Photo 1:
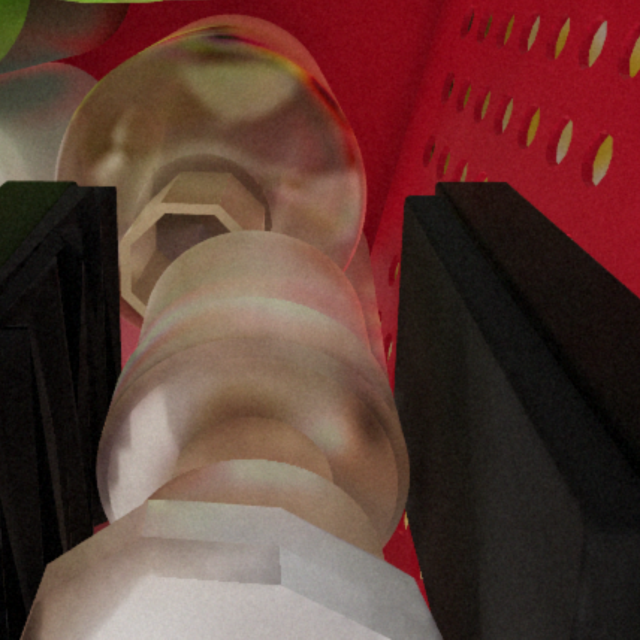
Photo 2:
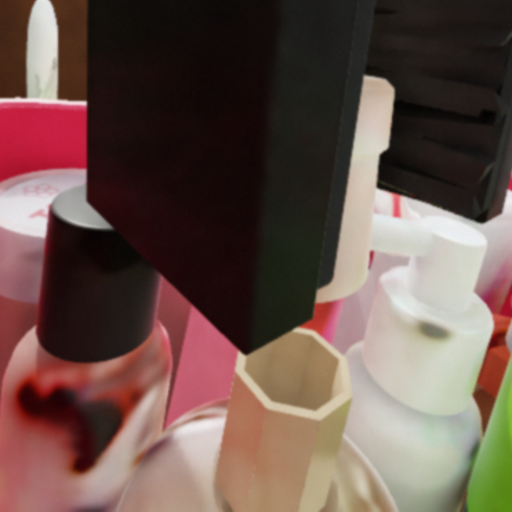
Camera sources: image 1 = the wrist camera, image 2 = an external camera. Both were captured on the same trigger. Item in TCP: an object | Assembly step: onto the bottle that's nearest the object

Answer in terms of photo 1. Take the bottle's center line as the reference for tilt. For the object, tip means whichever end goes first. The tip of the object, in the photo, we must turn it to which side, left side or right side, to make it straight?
right

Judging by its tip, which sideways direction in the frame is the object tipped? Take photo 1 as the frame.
Left

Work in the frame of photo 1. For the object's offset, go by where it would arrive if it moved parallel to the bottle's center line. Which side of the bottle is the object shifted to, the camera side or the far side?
The camera side, 3.2 mm.

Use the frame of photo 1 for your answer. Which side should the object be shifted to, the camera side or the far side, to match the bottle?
The far side, 3.2 mm.

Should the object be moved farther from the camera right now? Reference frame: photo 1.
Yes

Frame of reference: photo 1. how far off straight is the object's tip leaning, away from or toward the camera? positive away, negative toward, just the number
-4°

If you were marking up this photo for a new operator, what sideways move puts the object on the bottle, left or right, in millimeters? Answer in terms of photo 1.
Left, 9.3 mm

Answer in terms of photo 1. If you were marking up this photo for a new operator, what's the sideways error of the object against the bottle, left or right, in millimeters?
Right, 9.3 mm
